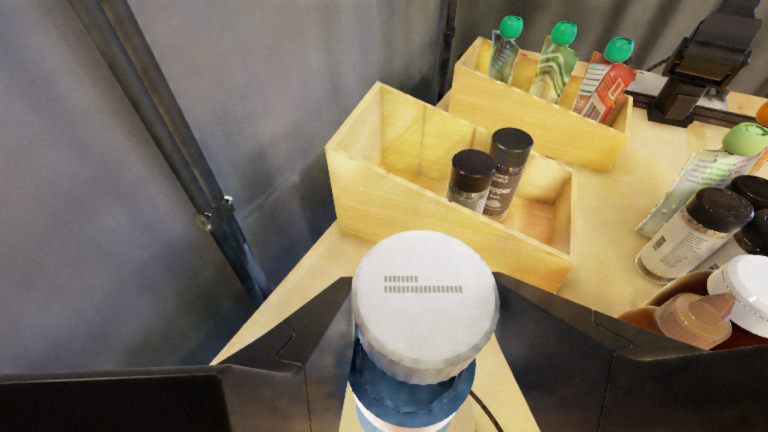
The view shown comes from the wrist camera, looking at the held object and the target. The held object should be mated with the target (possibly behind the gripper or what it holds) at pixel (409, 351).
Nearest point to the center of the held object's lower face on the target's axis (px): (410,345)
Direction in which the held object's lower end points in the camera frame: [0.00, 0.60, 0.80]
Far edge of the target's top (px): (416,301)
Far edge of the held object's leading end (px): (426,262)
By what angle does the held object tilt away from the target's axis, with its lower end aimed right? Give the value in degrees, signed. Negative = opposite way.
-2
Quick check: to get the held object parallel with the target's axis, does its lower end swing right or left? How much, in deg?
Right, 2°
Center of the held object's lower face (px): (418,316)
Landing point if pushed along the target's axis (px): (417,323)
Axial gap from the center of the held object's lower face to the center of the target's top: 4.6 mm
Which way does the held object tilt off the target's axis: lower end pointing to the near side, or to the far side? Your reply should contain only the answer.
Far side
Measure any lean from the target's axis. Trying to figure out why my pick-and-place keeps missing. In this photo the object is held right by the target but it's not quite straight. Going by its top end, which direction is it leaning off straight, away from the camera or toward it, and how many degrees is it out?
Toward the camera, 5°
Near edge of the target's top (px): (400,412)
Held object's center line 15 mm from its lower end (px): (422,298)
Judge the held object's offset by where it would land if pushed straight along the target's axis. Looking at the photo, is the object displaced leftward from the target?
No
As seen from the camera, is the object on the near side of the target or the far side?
far
